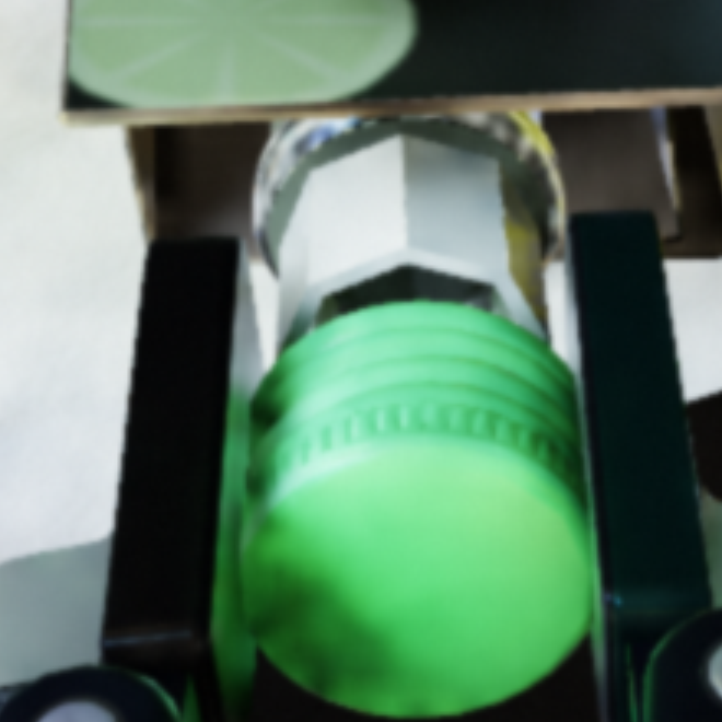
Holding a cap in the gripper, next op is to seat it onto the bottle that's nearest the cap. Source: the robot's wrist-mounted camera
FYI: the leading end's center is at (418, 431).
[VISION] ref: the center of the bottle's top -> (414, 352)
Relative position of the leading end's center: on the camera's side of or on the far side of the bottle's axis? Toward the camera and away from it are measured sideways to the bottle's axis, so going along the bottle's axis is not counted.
far side
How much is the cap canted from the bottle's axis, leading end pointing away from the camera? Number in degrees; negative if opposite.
5
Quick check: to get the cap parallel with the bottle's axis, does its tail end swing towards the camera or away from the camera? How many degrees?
away, 5 deg
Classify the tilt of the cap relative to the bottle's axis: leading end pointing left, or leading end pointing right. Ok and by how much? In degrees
right, 1 deg
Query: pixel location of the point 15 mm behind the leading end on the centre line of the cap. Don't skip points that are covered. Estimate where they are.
(421, 570)
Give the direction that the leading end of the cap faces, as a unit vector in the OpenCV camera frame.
[-0.06, -0.48, 0.88]
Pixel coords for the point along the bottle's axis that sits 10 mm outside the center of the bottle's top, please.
(417, 447)
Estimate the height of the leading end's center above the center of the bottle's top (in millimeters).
4.2 mm
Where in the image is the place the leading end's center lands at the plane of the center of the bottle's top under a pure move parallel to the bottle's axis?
(417, 393)
